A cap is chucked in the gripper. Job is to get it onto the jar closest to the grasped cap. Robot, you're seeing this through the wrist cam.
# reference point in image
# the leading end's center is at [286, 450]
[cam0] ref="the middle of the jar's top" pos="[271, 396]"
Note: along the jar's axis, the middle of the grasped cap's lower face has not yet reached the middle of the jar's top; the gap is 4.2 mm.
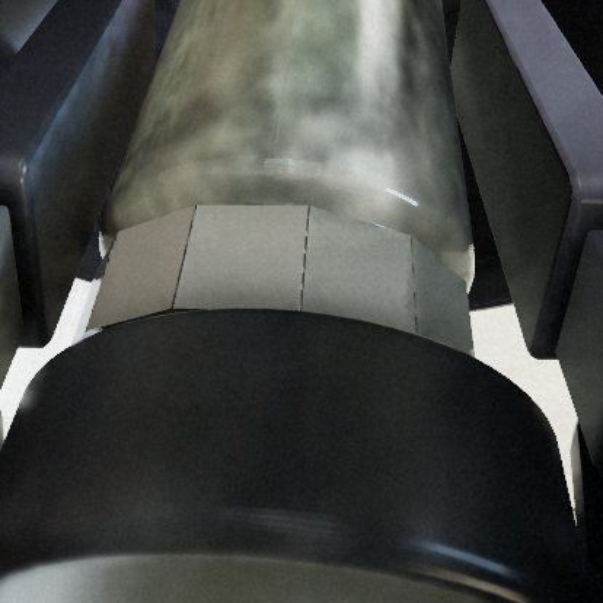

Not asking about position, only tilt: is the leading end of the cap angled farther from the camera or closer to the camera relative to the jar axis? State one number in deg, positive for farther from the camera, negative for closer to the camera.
6.3
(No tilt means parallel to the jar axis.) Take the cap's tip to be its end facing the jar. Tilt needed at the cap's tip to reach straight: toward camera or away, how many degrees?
Toward, 6.3°
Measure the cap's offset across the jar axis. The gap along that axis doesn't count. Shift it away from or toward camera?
Away
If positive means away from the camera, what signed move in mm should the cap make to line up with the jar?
+3.2 mm
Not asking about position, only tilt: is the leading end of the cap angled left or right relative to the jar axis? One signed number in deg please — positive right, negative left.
-0.3
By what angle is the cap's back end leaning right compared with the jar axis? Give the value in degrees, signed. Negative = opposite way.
0.3
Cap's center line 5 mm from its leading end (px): [279, 537]
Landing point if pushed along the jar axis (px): [291, 386]
